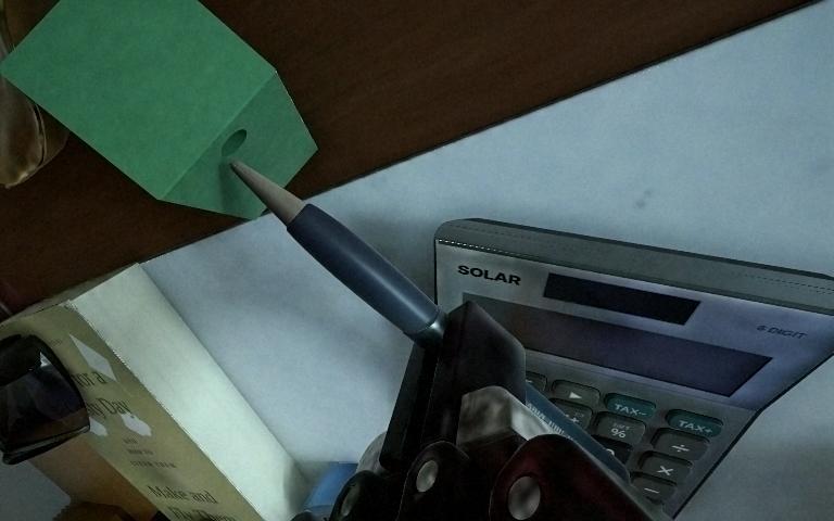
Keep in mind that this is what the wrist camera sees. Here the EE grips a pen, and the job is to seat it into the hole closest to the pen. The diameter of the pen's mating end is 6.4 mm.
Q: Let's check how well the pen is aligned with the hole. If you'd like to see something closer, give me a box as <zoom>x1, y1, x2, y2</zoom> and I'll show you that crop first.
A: <zoom>120, 60, 360, 300</zoom>
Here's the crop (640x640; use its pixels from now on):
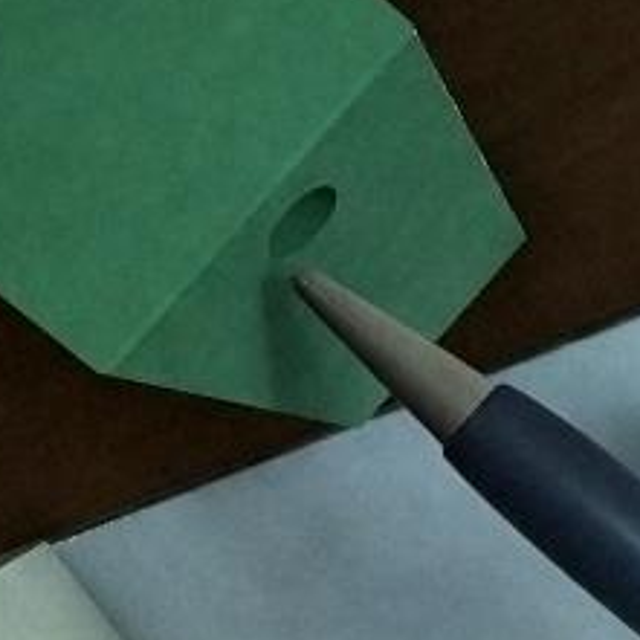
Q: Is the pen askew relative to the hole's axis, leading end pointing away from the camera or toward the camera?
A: toward
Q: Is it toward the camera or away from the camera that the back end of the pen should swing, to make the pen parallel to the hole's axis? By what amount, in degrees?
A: toward, 10 deg
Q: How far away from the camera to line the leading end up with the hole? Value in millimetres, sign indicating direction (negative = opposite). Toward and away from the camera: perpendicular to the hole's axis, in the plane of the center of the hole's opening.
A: 2.8
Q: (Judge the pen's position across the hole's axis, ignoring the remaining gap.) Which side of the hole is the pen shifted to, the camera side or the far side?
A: The camera side, 2.8 mm.
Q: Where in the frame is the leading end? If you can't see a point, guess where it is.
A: (294, 271)
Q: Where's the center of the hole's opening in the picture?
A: (303, 222)
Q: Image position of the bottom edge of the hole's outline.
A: (271, 256)
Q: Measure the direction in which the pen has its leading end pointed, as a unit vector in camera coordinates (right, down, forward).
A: [-0.71, -0.64, -0.29]
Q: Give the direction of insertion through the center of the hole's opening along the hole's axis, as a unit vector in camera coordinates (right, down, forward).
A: [-0.76, -0.65, -0.11]
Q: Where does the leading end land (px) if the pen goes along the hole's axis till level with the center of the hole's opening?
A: (261, 244)
